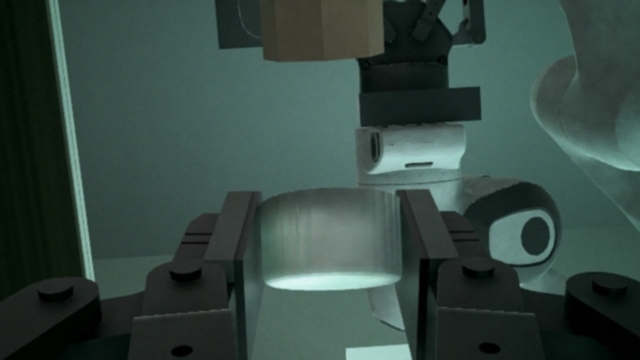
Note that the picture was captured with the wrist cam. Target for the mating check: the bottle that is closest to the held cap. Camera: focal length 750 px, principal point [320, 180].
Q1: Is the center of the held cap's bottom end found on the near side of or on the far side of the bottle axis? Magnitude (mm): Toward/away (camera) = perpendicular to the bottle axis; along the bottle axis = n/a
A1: Hard to tell from this view: probably between 5 mm to the near side and 7 mm to the far side. I'd look again from closer, or from another side.
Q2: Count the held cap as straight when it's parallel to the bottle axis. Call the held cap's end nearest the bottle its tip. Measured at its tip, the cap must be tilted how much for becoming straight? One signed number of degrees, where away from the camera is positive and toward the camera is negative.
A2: -28°
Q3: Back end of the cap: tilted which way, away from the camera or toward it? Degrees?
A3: Toward the camera, 28°
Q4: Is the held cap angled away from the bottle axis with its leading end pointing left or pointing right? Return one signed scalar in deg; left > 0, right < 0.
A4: -1
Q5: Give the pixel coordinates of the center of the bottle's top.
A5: [324, 56]
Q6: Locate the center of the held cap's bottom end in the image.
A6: [330, 203]
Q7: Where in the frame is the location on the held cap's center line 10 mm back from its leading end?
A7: [332, 251]
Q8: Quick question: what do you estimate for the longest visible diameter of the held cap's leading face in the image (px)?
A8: 140
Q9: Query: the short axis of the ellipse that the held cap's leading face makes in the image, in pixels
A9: 30
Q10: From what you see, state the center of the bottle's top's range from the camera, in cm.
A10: 14.9 cm
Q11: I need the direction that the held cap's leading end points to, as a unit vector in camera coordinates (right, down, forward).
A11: [-0.03, -0.97, 0.25]
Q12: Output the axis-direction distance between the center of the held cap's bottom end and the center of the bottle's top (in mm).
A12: 30
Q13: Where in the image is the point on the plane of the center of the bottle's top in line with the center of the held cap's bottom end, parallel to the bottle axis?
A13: [322, 56]
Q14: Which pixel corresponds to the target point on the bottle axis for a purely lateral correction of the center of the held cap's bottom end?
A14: [331, 203]
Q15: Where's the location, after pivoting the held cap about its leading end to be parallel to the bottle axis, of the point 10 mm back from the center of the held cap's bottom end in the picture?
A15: [332, 249]
